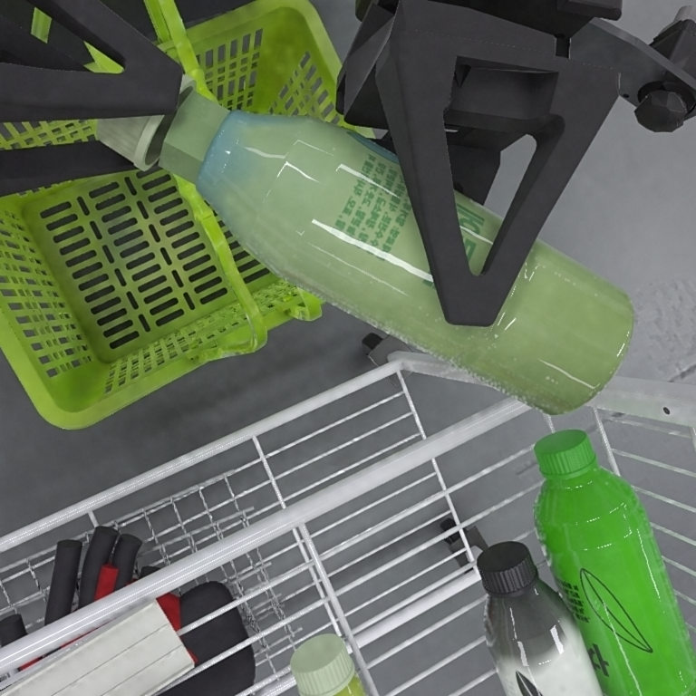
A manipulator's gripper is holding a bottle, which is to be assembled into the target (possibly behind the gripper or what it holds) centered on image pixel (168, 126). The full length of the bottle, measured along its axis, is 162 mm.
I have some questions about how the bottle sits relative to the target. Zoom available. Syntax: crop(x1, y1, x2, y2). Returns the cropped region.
crop(130, 60, 520, 450)
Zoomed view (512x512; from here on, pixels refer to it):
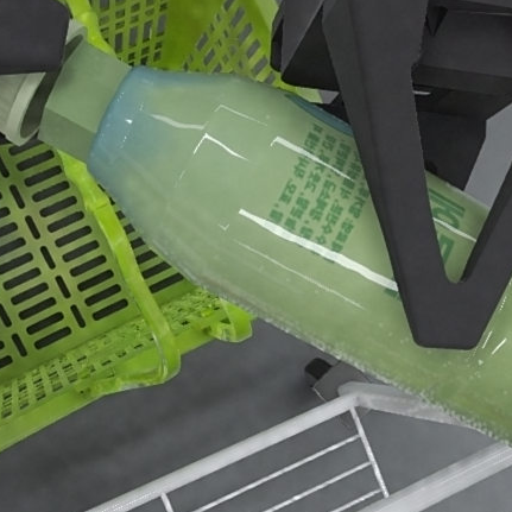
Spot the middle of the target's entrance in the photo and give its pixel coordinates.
(51, 86)
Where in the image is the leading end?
(62, 91)
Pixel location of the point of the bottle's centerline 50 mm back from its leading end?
(248, 193)
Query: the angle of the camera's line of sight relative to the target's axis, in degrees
80°
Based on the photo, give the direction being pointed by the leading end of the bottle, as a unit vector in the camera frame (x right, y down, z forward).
[-0.87, -0.44, -0.21]
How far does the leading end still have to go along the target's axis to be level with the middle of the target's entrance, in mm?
2.8 mm
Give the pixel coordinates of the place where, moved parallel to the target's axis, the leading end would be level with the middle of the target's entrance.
(52, 85)
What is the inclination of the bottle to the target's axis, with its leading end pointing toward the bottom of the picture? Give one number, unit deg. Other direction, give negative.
5
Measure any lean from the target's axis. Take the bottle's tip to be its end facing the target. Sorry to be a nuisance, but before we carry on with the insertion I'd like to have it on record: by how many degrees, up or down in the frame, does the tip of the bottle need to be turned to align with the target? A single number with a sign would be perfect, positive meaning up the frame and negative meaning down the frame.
+5°
